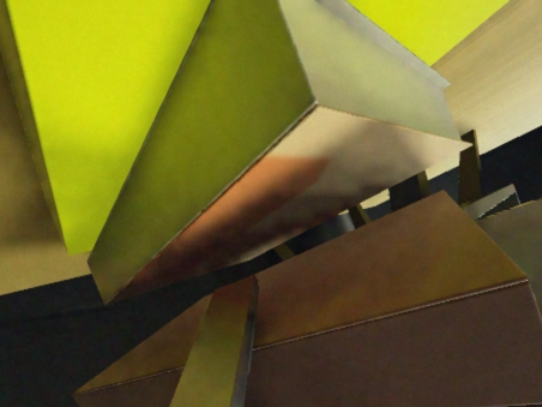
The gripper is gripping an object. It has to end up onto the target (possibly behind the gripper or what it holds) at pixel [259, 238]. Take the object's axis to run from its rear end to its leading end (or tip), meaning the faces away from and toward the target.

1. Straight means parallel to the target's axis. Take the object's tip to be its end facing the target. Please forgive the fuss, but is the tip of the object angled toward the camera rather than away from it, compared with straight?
Yes
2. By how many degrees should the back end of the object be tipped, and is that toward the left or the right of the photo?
7°, toward the left.
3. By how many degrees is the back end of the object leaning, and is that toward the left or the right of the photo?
7°, toward the right.
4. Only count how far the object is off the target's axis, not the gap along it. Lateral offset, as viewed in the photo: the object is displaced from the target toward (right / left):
Left
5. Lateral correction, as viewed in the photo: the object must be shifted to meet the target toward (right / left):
Right
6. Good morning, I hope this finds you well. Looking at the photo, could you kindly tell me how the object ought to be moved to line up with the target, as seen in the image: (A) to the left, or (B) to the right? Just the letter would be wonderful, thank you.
B
